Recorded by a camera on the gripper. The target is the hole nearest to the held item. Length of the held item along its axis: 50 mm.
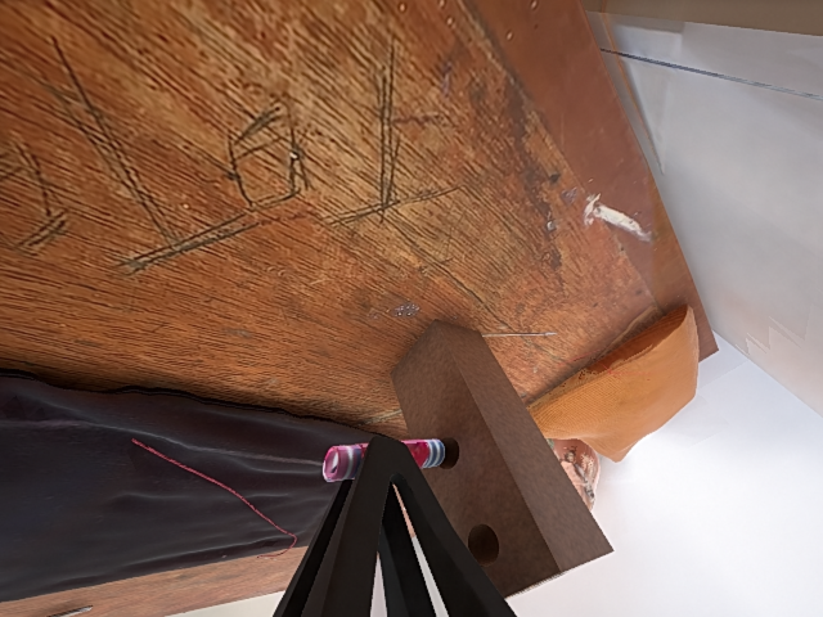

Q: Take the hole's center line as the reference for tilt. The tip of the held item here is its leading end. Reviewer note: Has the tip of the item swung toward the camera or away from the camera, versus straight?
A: The tip has swung 1.6° away from the camera.

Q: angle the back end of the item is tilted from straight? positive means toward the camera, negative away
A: +1.6°

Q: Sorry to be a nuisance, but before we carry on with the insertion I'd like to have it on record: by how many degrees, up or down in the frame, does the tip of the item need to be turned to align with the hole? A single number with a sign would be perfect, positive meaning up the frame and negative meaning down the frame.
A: -3.6°

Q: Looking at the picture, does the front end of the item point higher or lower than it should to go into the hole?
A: higher

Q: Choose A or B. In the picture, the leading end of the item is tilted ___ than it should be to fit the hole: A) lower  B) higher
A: B

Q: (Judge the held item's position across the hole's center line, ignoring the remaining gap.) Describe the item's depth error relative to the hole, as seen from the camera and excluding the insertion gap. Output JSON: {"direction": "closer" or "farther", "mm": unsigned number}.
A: {"direction": "farther", "mm": 3.8}

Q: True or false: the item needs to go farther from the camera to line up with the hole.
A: False

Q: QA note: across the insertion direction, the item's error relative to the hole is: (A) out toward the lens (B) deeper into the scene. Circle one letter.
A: B
